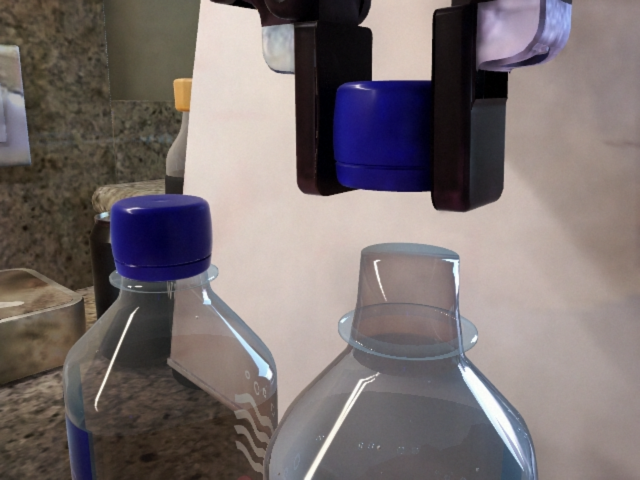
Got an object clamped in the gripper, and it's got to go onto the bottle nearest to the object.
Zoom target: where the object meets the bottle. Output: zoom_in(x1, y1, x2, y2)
zoom_in(270, 30, 600, 360)
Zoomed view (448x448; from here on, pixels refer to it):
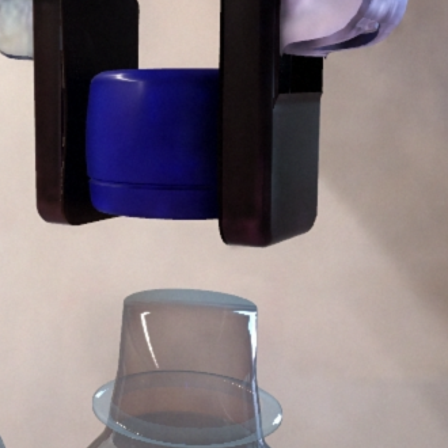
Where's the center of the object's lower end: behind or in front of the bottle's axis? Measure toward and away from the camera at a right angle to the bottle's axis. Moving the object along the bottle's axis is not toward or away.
In front
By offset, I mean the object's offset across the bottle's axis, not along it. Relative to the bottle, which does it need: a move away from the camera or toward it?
away
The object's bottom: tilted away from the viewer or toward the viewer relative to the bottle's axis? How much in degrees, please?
0°
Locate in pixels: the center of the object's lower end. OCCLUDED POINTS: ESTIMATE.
(177, 208)
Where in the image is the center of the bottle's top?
(189, 303)
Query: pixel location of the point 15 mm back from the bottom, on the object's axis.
(180, 115)
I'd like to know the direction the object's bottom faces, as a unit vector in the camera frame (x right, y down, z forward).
[0.00, 0.97, 0.23]
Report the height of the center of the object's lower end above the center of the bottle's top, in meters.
0.017
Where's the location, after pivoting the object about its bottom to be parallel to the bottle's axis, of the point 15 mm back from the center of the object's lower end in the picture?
(181, 115)
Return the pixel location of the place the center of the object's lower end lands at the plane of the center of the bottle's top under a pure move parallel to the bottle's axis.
(173, 305)
